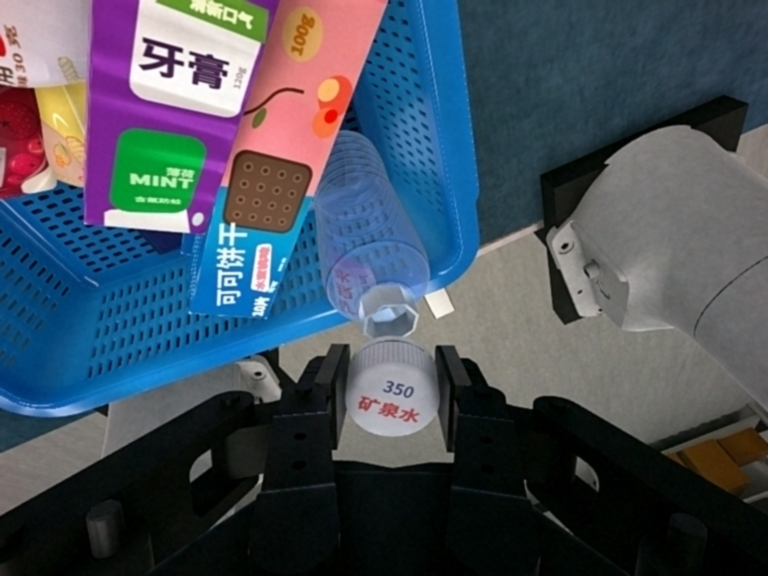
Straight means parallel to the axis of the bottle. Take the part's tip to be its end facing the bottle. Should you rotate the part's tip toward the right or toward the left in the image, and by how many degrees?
Toward the left, 9.0°
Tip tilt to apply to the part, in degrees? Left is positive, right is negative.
+9.0°
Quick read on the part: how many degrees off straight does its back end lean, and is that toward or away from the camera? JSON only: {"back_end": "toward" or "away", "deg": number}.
{"back_end": "toward", "deg": 17.4}
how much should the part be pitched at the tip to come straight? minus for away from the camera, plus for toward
+17.4°
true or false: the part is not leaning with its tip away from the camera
false
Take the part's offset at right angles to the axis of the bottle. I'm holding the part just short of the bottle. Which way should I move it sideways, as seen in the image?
Right.
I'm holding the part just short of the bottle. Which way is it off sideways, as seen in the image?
Left.
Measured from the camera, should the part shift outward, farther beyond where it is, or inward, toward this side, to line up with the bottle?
Outward
